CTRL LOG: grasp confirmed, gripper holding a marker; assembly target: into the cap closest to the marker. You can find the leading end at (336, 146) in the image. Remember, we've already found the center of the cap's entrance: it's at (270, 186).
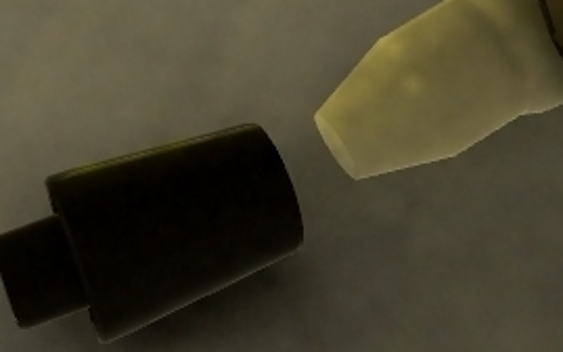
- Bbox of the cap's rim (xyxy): [244, 124, 300, 249]
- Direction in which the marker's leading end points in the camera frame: [-0.86, 0.51, -0.09]
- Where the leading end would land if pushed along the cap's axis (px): (280, 166)
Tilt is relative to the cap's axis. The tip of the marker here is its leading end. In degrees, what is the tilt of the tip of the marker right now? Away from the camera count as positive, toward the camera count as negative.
+8°
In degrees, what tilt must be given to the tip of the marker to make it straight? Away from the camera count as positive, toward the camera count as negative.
-8°
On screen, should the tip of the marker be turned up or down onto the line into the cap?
up
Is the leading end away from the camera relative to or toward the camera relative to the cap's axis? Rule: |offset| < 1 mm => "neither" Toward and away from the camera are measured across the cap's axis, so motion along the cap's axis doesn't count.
Toward
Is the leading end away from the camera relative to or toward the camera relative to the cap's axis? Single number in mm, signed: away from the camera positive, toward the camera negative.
-6.6
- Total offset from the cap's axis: 6.8 mm
